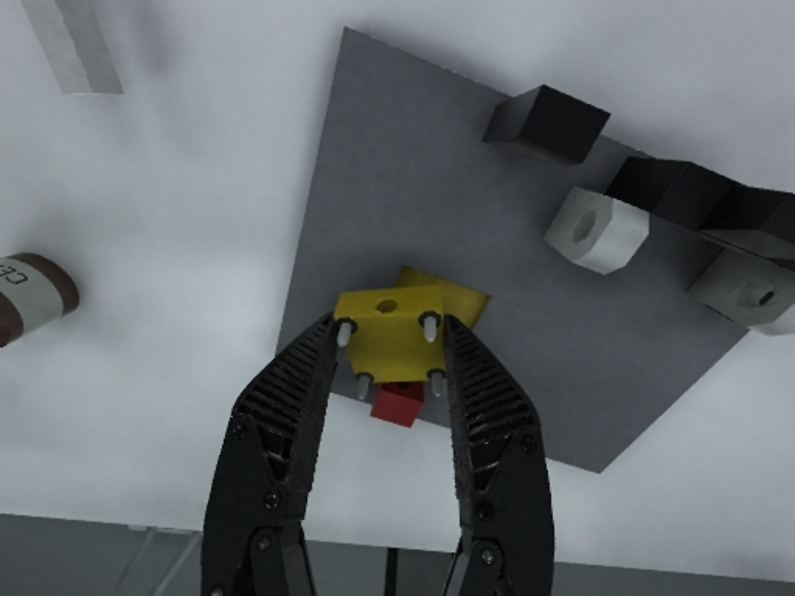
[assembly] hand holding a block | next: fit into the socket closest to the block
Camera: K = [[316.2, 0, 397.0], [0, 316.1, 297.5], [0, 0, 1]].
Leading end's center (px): (397, 323)
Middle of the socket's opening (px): (429, 319)
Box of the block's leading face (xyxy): [341, 283, 445, 355]
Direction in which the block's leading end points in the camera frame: [0.07, -0.62, 0.78]
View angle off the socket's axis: 31°
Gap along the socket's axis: 7 mm
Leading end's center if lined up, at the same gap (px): (430, 326)
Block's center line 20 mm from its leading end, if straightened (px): (394, 346)
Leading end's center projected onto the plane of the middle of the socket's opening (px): (397, 316)
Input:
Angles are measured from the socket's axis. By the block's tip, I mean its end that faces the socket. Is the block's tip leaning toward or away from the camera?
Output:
It's leaning toward the camera.
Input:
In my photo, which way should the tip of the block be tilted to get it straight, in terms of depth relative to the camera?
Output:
Away from the camera
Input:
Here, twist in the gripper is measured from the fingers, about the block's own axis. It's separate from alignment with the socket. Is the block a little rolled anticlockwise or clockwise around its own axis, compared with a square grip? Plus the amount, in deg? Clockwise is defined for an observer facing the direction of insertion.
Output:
9° anticlockwise
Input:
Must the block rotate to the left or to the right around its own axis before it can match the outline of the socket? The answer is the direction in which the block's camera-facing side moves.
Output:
Right
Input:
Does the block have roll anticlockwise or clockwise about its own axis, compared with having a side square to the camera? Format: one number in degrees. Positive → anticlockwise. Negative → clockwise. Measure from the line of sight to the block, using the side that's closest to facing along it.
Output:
13
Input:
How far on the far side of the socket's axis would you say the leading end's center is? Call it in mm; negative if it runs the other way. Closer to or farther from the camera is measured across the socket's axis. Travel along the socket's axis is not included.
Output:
-1
